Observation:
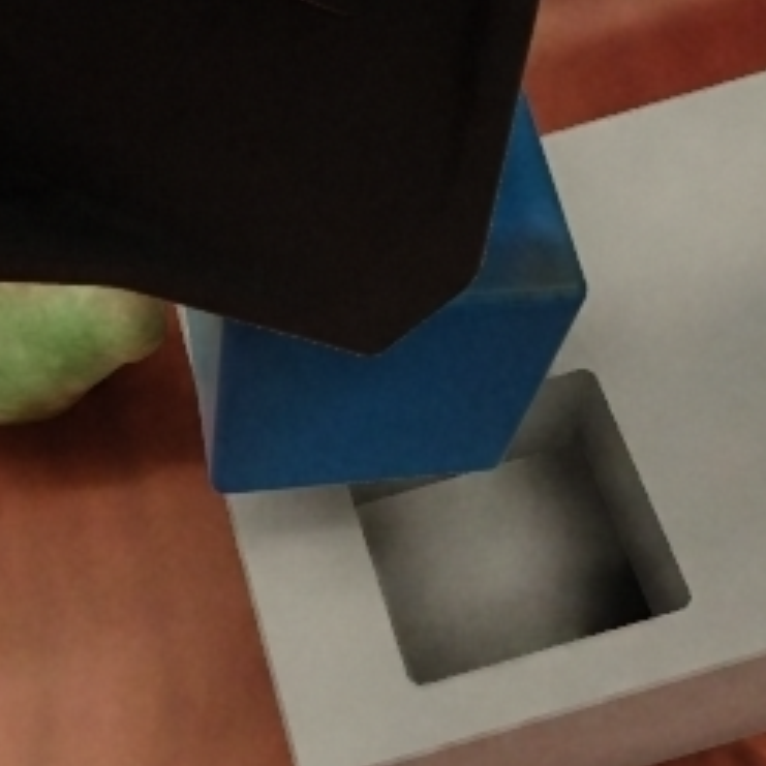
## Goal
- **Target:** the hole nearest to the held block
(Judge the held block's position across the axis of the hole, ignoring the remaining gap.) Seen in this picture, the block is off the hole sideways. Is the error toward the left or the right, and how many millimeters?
Toward the left, 17.2 mm

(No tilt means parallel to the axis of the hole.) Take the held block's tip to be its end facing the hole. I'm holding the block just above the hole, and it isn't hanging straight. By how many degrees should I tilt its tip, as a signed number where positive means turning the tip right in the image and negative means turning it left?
14°

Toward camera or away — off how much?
14.4 mm away from the camera.

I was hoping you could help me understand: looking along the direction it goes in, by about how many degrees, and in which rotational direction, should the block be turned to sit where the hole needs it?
5° counterclockwise
